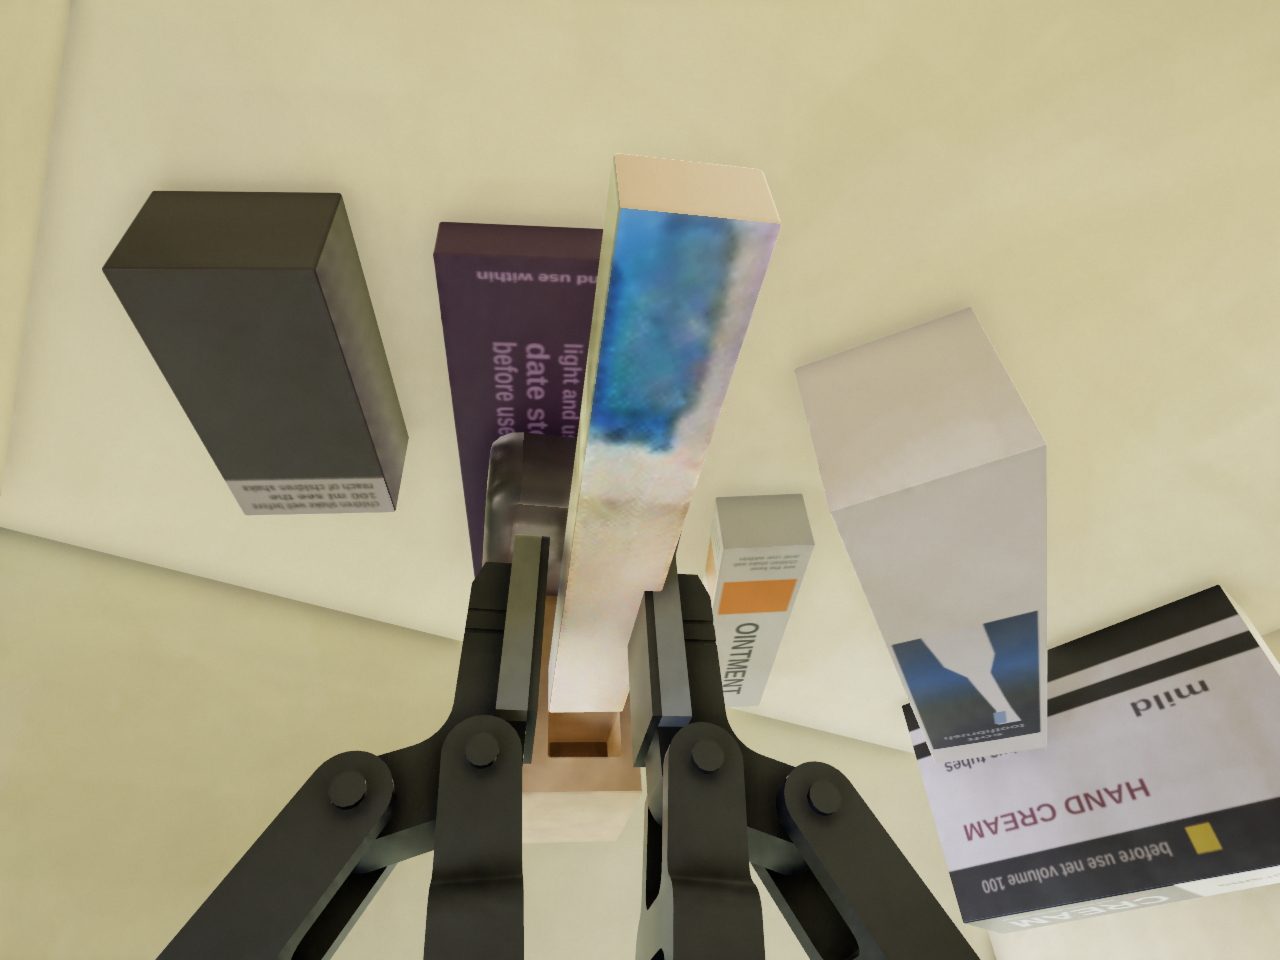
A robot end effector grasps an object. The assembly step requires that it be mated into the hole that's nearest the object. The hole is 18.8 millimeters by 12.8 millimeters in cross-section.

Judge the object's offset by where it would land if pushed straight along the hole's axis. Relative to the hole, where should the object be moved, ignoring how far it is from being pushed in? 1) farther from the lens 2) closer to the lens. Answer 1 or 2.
2
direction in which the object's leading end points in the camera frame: [-0.15, 0.64, 0.76]
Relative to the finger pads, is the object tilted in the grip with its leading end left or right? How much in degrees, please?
0.0 deg
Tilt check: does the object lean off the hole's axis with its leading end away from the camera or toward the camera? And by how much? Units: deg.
0.3 deg toward
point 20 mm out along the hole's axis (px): x=593, y=700
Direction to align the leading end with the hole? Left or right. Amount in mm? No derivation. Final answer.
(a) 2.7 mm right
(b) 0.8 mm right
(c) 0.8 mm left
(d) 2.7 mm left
a
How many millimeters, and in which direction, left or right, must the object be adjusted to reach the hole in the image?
2.7 mm, right
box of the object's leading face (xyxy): [548, 666, 622, 713]
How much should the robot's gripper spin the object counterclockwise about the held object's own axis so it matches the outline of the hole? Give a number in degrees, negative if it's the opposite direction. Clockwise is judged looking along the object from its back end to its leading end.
-0.6
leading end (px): x=585, y=689
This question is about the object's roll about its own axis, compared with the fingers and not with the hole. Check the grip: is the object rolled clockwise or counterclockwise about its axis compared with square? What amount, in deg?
2.7 deg counterclockwise
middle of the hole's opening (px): x=584, y=732
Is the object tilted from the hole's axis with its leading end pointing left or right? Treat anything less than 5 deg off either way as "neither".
neither
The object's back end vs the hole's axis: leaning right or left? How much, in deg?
0.8 deg left
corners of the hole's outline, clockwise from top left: x=548, y=708, x=619, y=708, x=621, y=756, x=547, y=757
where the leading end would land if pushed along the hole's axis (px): x=578, y=715
